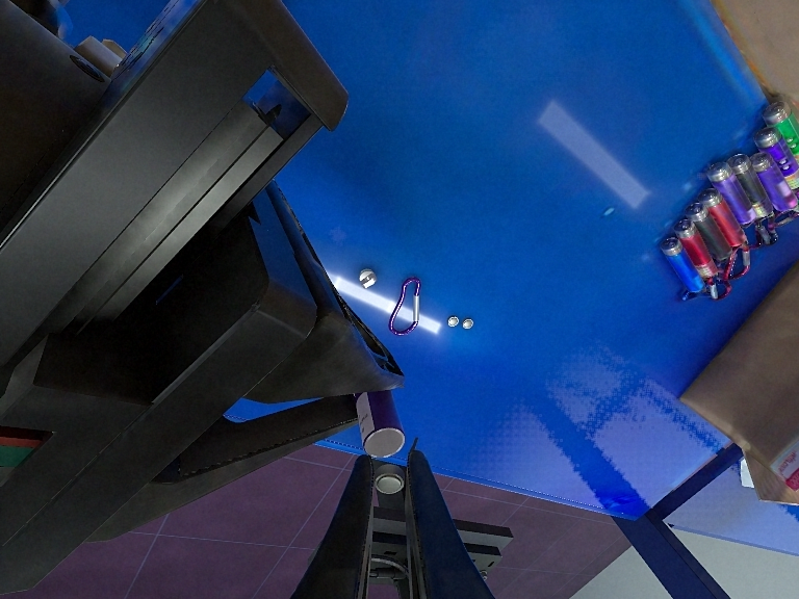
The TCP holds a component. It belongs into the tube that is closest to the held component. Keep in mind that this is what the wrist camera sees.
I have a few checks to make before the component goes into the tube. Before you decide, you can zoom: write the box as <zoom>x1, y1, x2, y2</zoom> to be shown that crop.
<zoom>330, 390, 440, 500</zoom>
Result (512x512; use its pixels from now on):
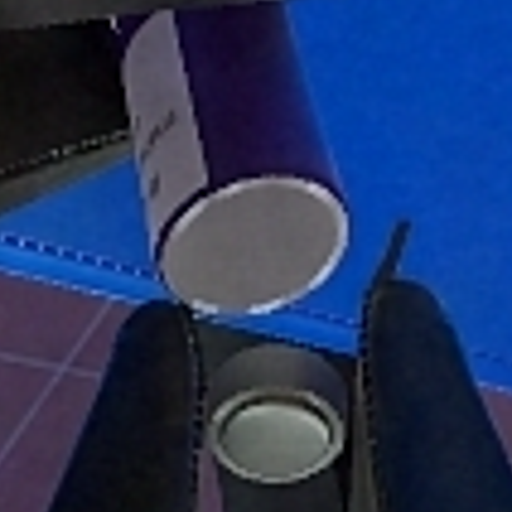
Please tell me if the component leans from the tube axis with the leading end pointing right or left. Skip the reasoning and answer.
right
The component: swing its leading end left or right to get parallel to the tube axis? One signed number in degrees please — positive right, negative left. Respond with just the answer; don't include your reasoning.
-11
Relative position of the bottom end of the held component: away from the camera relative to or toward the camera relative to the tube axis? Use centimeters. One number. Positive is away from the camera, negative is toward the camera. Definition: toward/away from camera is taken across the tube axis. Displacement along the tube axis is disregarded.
0.6
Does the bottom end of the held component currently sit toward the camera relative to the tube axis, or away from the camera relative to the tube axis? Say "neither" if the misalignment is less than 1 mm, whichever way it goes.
away
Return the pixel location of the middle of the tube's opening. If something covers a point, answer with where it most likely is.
(255, 246)
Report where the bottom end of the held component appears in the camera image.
(276, 392)
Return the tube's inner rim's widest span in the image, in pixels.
169 px
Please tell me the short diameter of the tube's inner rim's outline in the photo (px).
114 px
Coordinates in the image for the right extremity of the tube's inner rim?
(337, 224)
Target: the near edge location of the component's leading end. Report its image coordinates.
(266, 341)
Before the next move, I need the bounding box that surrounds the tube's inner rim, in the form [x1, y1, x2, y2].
[172, 184, 336, 305]
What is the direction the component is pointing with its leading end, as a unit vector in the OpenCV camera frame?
[-0.01, -0.39, 0.92]
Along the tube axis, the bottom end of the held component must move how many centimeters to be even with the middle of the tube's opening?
0.6 cm
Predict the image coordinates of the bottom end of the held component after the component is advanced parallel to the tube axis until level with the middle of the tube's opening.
(259, 312)
